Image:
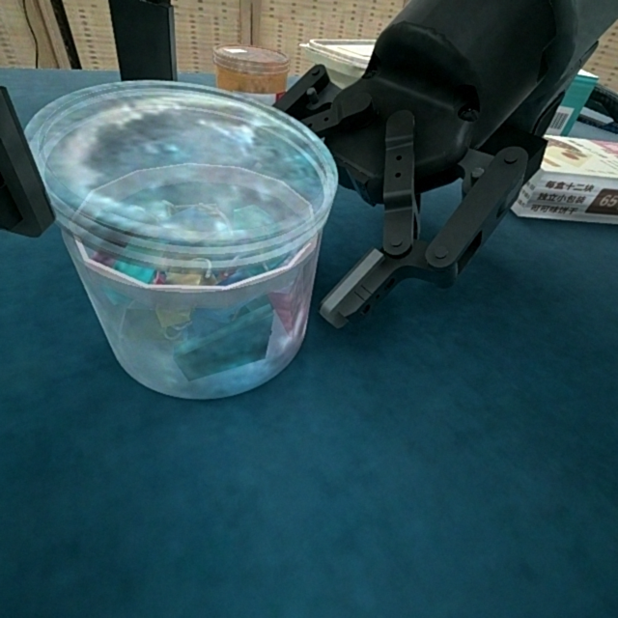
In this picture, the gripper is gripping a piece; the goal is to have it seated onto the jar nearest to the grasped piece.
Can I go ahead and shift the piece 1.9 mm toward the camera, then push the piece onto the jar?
No. Swing the piece's tail end 4° left and 7° away from the camera, pivoting on its bottom. Then make that move, and push it straight on.
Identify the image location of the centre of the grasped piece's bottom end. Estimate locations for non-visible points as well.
(199, 175)
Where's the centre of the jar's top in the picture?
(203, 212)
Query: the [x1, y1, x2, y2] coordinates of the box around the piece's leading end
[36, 111, 329, 274]
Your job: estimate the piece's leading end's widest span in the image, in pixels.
295 px
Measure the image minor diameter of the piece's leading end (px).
161 px
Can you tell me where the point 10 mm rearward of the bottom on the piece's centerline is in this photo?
(198, 150)
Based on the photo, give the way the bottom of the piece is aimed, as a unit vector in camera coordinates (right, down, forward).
[-0.22, 0.61, 0.76]
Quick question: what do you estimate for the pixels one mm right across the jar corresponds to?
2.6
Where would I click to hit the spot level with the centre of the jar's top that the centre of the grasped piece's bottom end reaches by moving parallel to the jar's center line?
(203, 210)
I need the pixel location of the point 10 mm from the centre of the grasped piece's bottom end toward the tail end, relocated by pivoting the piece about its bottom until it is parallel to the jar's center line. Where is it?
(196, 148)
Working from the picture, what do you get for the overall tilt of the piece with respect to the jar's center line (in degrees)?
8°
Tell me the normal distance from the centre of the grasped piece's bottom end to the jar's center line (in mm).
1.9 mm
